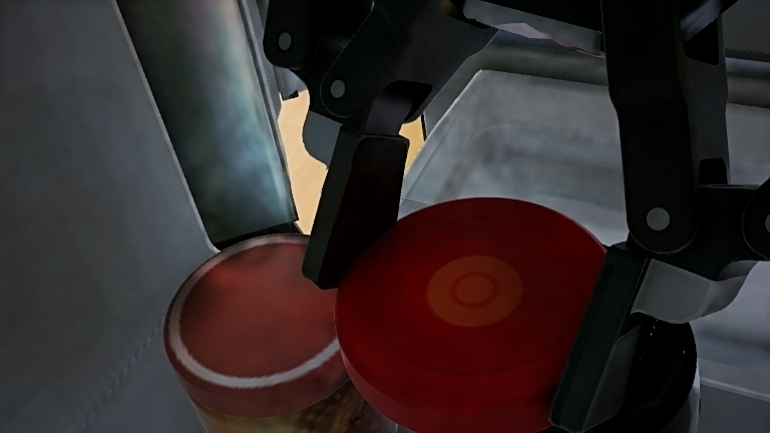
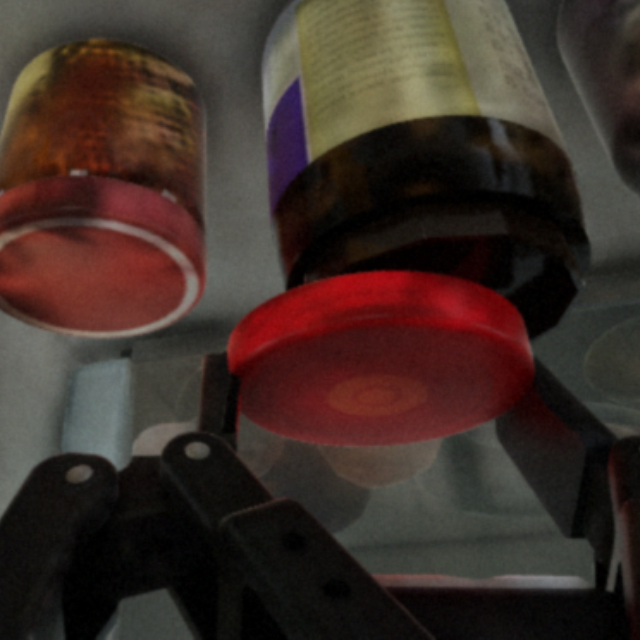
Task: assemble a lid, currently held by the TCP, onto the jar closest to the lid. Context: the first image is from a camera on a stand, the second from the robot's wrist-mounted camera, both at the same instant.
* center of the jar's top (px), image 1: [552, 322]
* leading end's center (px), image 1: [478, 322]
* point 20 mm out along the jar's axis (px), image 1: [552, 262]
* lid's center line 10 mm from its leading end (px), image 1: [474, 292]
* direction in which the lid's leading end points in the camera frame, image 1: [0.16, 0.73, 0.67]
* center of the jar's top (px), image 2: [438, 314]
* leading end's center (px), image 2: [371, 349]
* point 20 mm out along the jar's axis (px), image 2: [458, 403]
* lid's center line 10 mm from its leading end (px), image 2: [376, 391]
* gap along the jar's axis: 2.6 mm
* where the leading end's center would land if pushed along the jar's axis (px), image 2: [369, 339]
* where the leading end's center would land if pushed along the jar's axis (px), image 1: [479, 329]
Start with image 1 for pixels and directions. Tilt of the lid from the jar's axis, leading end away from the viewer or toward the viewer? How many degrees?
1° toward
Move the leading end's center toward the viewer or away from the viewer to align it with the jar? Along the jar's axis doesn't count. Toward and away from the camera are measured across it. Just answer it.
away
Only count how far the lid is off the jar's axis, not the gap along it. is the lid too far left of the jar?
yes
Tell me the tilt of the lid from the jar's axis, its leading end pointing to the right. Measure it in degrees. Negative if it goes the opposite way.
1
